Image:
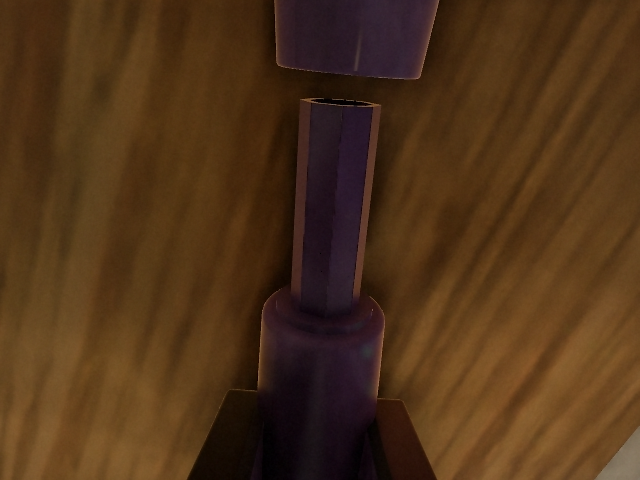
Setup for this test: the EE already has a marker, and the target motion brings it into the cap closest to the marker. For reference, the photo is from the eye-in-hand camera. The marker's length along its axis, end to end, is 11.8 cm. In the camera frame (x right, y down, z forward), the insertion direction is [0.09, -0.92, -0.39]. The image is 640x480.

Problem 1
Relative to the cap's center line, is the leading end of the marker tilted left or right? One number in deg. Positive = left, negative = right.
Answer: 1

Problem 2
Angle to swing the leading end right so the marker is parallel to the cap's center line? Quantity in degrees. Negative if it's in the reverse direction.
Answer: 1

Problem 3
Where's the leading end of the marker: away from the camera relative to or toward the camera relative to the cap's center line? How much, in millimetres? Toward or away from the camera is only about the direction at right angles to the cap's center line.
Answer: Hard to tell from this view: somewhere between 7 mm toward and 7 mm away. I'd look again from closer, or from another side.

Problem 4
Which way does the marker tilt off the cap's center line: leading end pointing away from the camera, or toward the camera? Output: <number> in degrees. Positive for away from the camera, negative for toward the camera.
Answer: 1

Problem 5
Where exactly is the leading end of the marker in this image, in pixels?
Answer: (340, 102)

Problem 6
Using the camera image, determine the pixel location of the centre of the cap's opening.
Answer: (347, 72)

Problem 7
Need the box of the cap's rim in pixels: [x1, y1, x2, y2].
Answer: [284, 65, 412, 78]

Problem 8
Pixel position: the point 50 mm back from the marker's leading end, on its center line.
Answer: (312, 441)

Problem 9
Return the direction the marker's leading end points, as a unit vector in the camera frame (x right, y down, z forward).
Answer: [0.07, -0.93, -0.37]

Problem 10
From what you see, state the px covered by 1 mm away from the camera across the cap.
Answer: 0.3

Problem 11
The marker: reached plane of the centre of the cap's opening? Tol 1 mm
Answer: no

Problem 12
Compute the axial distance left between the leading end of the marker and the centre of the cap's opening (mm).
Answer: 3 mm

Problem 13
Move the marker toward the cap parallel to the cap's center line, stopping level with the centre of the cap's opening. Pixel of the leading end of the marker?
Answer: (344, 71)
